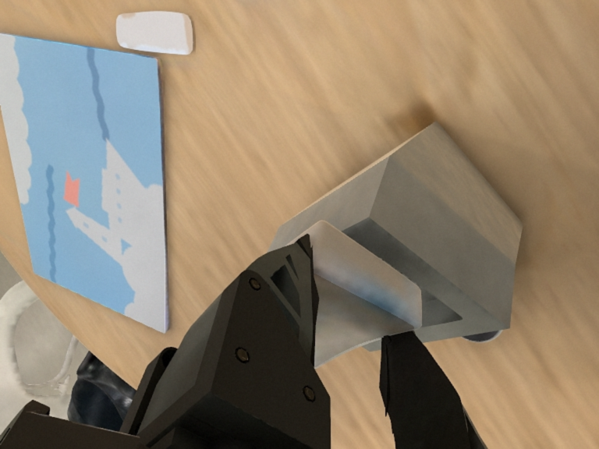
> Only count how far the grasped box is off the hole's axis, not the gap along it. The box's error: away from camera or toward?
Toward the camera.
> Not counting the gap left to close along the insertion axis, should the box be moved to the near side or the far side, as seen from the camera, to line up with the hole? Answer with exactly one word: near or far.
far
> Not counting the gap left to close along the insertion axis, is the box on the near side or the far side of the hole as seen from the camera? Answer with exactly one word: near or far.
near
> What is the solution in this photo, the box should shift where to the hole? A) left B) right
B
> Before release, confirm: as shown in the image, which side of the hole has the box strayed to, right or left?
Left
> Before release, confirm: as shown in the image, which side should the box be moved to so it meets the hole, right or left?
Right
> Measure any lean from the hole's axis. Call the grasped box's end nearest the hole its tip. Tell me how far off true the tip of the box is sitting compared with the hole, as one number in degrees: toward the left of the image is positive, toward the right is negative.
7°
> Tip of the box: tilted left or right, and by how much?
Left by 7°
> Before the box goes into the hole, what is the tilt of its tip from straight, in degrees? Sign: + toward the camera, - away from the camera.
-10°
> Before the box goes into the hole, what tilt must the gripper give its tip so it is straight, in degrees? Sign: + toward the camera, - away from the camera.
+10°
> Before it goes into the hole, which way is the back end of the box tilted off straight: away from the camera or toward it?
The back end is tilted 10° toward the camera.
